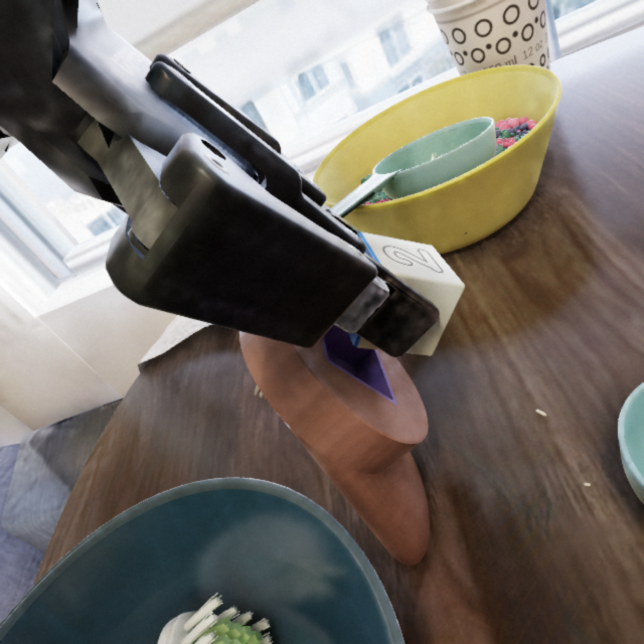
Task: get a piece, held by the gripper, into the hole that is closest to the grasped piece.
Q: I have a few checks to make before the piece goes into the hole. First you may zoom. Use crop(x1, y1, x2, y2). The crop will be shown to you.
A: crop(220, 190, 480, 450)
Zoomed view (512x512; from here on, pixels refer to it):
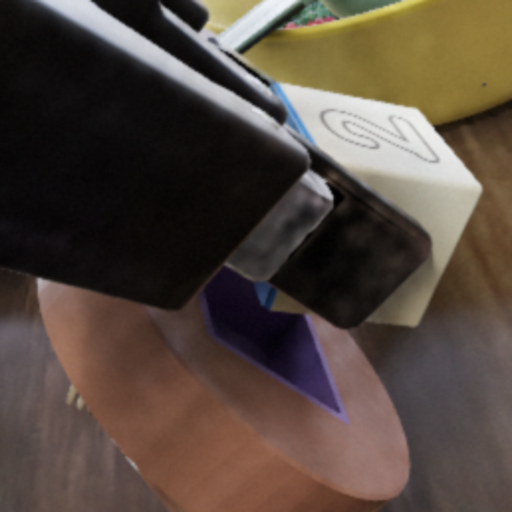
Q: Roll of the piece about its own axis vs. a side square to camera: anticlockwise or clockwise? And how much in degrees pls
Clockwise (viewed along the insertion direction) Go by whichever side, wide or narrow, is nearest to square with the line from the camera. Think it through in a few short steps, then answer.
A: Across its leading end, its midline runs from (241, 262) to (389, 281)
Square to the camera, that would run from (241, 240) to (395, 304)
So it's rolled about 30° anticlockwise
Answer: anticlockwise, 30 degrees
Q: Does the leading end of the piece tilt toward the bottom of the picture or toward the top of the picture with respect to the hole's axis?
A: down
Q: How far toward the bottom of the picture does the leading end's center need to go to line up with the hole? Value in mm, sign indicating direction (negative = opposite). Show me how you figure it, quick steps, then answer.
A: Leading end at (317, 272), hole at (264, 323)
Gap along the axis ≈ 14.6 mm
Pushed straight in, it lands at (264, 322)
Its miss has a component of 0.5 px toward the top of the picture
Scale that way ≈ 5.19 px/mm
Offset = 0.5 / 5.19 = 0.1 mm
Answer: 0.1
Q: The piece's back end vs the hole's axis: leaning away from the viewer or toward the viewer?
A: toward
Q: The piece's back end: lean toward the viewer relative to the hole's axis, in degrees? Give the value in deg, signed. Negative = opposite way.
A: 15
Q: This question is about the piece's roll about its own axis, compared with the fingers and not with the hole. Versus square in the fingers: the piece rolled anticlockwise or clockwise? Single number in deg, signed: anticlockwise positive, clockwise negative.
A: -1
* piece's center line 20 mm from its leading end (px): (355, 182)
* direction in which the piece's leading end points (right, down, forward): [-0.28, 0.82, 0.50]
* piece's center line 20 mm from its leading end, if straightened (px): (394, 199)
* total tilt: 26 degrees
